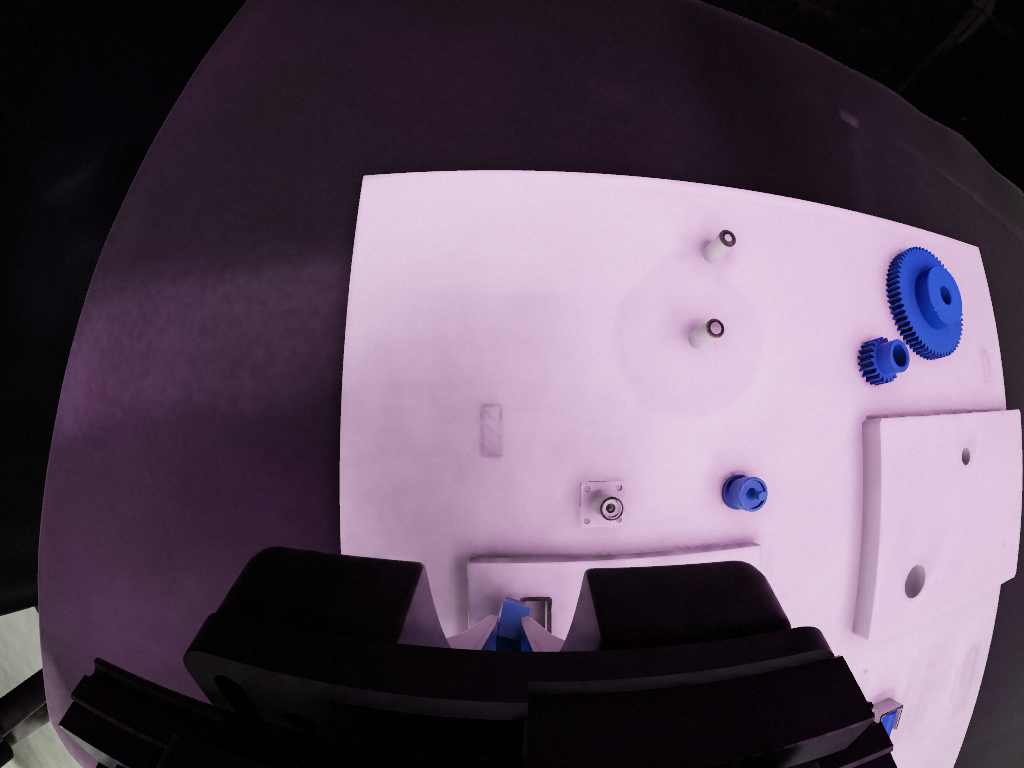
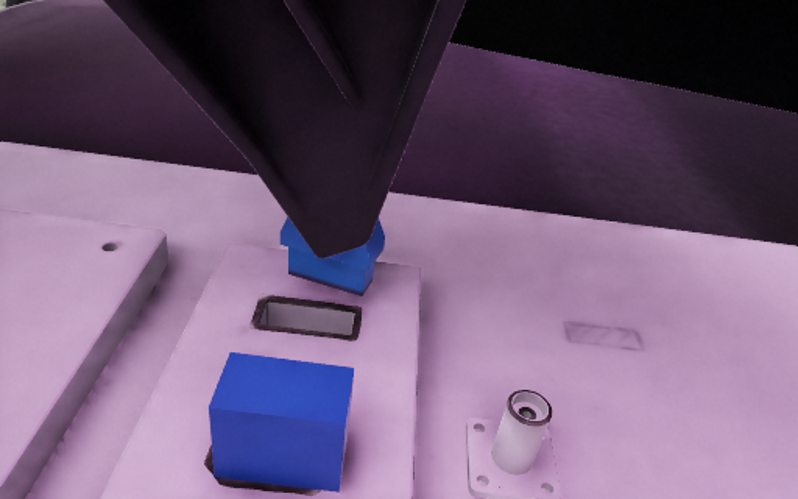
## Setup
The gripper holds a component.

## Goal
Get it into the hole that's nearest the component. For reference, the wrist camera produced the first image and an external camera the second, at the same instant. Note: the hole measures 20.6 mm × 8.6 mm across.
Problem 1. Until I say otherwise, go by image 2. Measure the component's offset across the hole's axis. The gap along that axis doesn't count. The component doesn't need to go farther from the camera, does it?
No, it doesn't.
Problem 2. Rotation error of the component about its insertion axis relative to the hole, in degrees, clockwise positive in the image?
+16
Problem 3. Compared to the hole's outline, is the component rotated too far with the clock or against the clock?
with
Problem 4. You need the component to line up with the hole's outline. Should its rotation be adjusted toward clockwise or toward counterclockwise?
It should be adjusted toward counterclockwise.
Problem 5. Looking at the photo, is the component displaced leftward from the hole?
No
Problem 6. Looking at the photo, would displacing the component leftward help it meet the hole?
Yes
